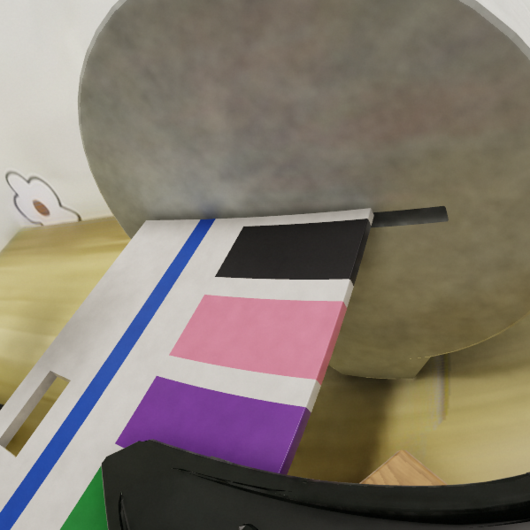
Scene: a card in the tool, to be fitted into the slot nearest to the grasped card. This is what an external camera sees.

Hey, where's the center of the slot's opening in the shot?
(299, 224)

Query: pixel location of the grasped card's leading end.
(242, 220)

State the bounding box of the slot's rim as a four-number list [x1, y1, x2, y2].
[183, 205, 448, 231]

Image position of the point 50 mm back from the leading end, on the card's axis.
(158, 362)

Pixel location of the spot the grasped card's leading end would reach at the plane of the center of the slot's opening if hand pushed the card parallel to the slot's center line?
(244, 218)

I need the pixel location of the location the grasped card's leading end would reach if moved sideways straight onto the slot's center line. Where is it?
(297, 226)

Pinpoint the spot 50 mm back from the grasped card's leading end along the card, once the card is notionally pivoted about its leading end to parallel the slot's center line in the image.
(156, 361)

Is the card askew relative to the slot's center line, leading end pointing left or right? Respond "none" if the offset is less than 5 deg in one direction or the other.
none

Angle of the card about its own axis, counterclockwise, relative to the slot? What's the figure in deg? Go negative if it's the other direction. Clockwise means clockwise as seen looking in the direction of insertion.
1

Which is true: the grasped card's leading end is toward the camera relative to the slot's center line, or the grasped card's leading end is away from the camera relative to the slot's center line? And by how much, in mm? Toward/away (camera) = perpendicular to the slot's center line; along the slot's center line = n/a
Away, 9 mm
